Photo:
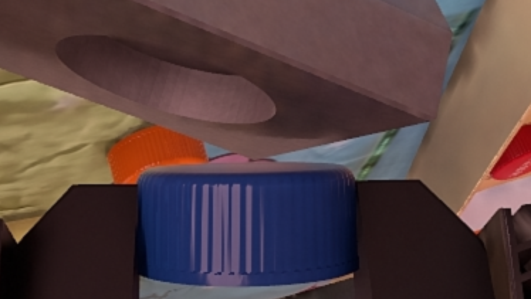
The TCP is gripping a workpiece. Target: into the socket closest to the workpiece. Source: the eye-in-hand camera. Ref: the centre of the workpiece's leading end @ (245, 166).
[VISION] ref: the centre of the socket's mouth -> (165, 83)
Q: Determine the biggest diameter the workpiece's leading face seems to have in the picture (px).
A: 216

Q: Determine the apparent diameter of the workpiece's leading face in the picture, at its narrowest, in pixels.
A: 11

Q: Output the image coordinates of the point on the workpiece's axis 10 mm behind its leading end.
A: (246, 236)

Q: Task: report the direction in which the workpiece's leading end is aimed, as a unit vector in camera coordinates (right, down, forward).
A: [-0.02, -1.00, 0.08]

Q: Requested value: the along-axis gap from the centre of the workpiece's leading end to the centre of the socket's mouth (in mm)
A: 9

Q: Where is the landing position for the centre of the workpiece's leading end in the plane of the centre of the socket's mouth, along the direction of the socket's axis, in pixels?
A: (260, 108)

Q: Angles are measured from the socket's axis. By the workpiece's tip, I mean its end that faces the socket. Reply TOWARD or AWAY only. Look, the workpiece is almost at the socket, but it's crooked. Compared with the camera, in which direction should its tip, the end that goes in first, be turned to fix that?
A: AWAY

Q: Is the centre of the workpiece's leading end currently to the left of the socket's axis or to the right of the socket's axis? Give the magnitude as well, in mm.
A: 15 mm right

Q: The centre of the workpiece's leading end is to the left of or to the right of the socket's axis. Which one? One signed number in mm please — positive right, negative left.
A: 15

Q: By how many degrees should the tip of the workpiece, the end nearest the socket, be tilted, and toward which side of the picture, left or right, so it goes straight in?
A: 17° to the right

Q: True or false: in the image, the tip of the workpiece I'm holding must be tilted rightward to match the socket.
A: True
